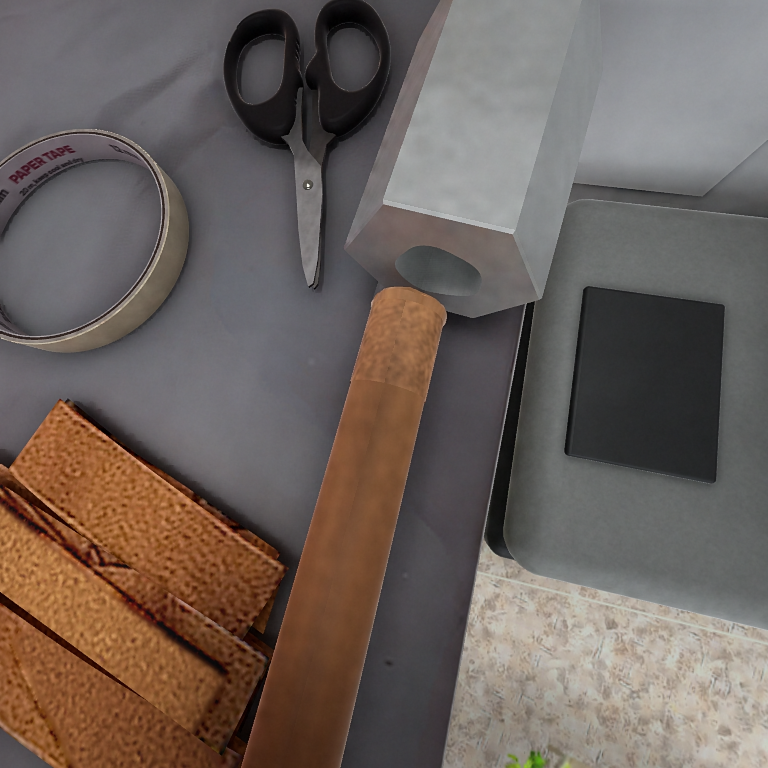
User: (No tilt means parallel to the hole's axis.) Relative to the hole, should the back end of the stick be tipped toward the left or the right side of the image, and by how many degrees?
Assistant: Toward the left side, 3 degrees
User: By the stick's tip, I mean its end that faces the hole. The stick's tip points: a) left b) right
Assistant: a
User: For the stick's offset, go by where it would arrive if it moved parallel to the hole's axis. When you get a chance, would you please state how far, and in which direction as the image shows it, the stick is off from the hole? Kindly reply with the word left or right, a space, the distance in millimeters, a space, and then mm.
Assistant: left 4.2 mm
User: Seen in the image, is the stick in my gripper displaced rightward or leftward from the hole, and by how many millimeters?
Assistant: Leftward, 4.2 mm
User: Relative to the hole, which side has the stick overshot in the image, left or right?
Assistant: Left
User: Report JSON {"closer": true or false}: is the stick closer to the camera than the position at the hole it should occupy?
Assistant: {"closer": false}
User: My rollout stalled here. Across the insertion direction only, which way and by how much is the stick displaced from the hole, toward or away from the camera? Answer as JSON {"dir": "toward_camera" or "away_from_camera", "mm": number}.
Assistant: {"dir": "away_from_camera", "mm": 7.8}
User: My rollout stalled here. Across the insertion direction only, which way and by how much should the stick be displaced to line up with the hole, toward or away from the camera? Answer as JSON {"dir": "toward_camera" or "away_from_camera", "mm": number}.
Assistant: {"dir": "toward_camera", "mm": 7.8}
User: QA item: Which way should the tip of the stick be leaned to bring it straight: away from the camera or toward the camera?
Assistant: The tip should be leaned 5° toward the camera.
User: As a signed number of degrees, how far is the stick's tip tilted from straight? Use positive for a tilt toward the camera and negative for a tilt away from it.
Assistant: -5°
